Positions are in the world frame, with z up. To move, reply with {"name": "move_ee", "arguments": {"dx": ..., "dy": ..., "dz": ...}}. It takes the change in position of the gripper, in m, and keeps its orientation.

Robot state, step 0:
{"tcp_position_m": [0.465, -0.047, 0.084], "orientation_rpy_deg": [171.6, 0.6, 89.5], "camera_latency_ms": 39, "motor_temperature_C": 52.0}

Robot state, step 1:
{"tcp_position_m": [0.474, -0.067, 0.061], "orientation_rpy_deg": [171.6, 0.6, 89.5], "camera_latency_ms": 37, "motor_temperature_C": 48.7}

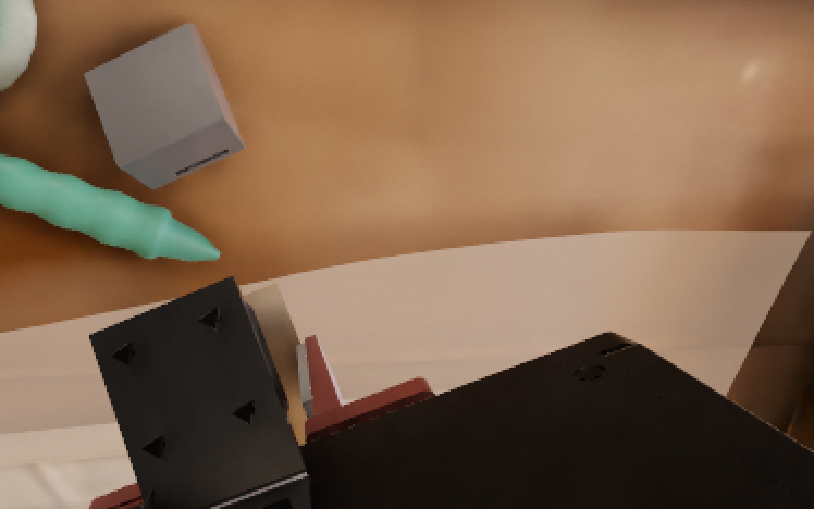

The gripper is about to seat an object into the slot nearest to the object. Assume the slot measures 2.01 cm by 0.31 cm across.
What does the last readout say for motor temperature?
48.7 C

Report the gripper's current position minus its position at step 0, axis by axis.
[0.009, -0.020, -0.023]

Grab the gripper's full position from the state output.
[0.474, -0.067, 0.061]

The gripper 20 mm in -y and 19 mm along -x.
{"name": "move_ee", "arguments": {"dx": -0.019, "dy": -0.020, "dz": 0.000}}
